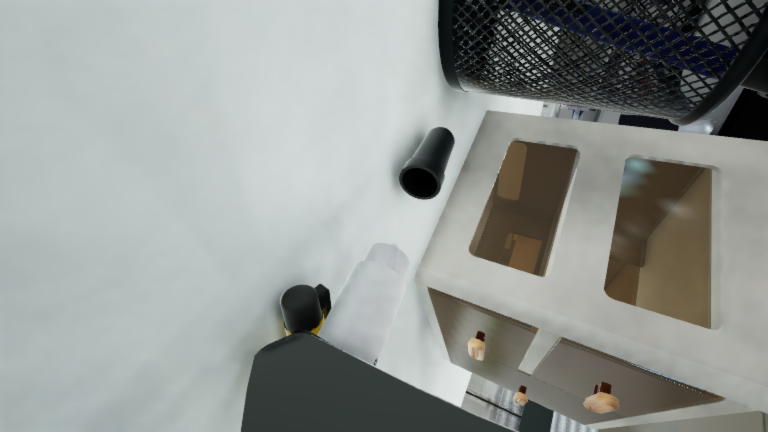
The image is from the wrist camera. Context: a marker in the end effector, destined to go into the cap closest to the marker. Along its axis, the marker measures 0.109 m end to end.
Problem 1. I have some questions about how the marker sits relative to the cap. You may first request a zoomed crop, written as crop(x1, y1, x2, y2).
crop(270, 100, 580, 410)
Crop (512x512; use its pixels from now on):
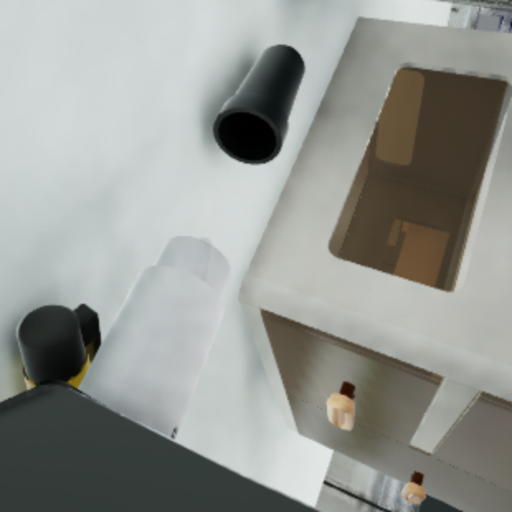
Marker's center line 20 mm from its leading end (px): (164, 332)
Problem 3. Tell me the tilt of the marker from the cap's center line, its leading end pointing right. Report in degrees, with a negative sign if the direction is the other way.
-1
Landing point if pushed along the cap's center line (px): (259, 127)
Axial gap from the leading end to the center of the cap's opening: 34.2 mm
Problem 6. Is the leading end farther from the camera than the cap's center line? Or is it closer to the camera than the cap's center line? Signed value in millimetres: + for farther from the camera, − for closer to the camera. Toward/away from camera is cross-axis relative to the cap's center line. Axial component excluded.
-4.4
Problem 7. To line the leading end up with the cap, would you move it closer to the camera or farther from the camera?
Farther
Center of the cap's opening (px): (246, 137)
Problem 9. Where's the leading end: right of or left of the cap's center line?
Right
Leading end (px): (206, 239)
